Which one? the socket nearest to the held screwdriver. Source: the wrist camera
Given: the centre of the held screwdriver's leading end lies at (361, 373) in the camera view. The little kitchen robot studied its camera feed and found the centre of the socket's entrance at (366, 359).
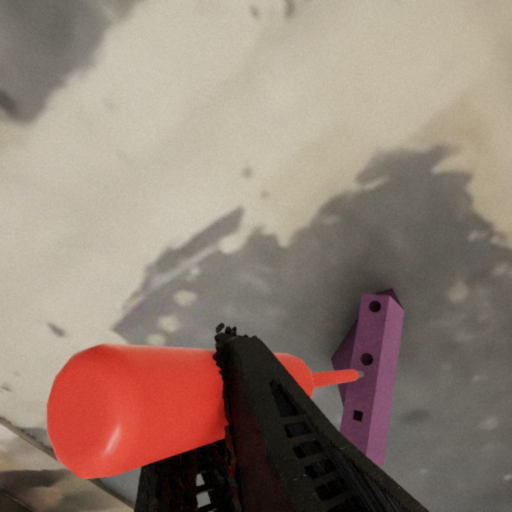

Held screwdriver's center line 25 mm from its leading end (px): (345, 376)
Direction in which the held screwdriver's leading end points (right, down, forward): [0.50, 0.19, 0.84]
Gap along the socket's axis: 1.67 cm
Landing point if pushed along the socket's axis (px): (370, 378)
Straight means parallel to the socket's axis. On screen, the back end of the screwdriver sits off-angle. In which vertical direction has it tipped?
Down
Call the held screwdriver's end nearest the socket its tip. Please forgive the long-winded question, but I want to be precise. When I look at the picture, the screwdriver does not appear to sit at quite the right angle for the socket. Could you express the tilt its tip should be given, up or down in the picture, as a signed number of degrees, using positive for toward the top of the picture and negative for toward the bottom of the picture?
-8°
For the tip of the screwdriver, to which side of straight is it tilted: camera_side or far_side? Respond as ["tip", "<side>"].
["tip", "far_side"]
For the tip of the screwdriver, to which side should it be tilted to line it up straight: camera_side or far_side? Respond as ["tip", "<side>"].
["tip", "camera_side"]
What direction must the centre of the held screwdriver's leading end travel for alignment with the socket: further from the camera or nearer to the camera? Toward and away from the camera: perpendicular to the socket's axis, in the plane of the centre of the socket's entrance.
Further
